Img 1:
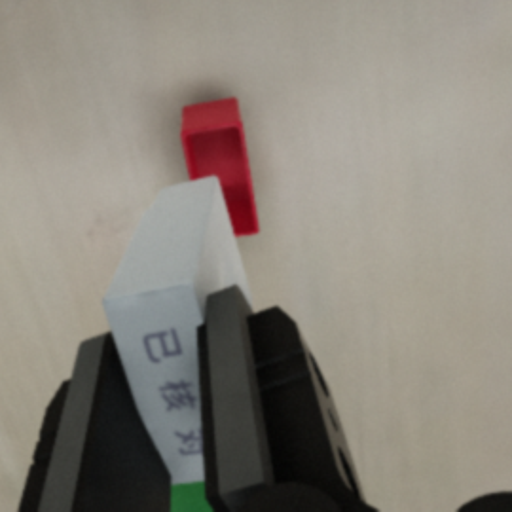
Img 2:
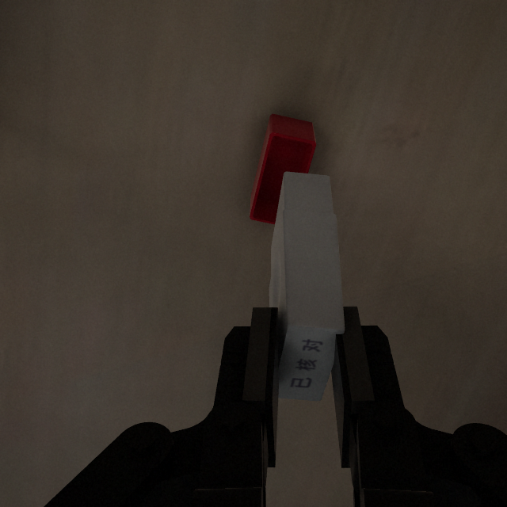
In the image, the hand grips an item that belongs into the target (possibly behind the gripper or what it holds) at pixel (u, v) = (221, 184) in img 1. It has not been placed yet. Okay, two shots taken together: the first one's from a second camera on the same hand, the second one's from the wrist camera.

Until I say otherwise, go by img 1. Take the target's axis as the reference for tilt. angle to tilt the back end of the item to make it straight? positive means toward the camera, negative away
-12.5°
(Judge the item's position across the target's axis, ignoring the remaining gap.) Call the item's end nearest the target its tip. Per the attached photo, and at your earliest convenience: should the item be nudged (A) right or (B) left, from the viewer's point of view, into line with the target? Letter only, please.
A
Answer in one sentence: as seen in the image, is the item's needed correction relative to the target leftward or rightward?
Its needed correction is rightward.
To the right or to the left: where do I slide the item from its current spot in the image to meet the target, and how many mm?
To the right, 4.8 mm
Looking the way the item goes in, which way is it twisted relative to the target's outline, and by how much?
Counterclockwise, 6.2°
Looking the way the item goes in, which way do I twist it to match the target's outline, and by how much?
Clockwise, 6.2°
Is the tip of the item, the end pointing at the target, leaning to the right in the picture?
Yes
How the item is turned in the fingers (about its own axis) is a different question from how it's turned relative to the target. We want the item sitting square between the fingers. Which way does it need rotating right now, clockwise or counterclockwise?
It needs rotating counterclockwise, by 9.3°.
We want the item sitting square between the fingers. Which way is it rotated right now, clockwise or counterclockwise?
Right now it's rotated clockwise, by 9.3°.
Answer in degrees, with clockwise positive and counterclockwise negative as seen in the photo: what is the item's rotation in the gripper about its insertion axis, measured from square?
+9.3°
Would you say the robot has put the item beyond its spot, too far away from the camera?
Yes
